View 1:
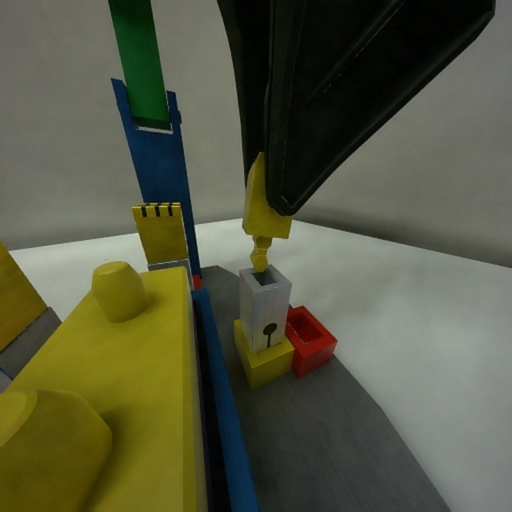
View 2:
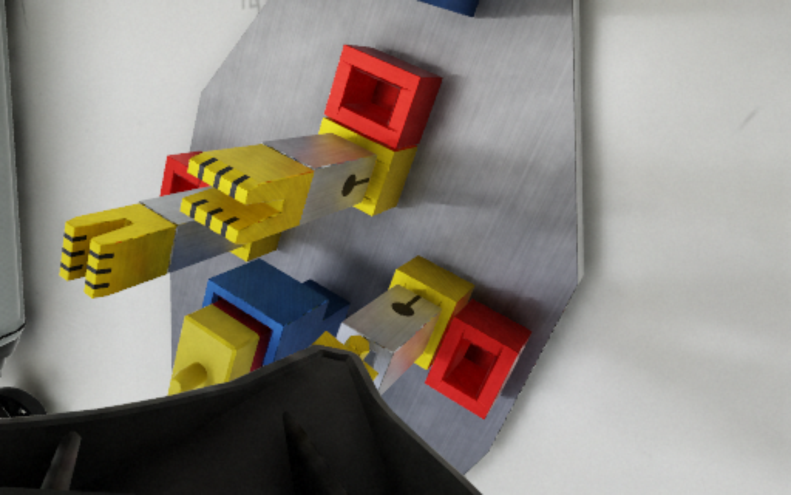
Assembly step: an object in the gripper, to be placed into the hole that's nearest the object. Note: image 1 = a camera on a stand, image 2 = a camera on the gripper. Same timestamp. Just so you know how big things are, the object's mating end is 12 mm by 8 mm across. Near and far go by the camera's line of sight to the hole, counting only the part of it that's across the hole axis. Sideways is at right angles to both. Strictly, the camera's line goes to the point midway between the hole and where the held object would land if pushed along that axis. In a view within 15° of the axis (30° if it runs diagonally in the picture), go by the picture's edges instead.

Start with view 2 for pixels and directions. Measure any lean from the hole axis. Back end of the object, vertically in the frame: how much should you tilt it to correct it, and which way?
6°, up

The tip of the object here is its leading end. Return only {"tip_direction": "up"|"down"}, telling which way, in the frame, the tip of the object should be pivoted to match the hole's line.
{"tip_direction": "down"}

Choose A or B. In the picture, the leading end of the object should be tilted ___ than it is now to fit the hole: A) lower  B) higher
A

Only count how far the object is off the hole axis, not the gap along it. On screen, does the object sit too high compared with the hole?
Yes

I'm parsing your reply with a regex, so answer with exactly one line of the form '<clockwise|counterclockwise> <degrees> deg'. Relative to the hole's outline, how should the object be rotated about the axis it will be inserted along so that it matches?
counterclockwise 14 deg

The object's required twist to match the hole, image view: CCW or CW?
CCW

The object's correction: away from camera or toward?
Away from the camera.

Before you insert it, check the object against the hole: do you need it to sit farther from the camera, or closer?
Farther

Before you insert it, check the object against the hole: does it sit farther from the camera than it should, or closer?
Closer

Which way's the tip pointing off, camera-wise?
Away from the camera.

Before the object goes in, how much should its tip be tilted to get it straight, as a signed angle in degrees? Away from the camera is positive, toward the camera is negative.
-8°

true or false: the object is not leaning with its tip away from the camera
false
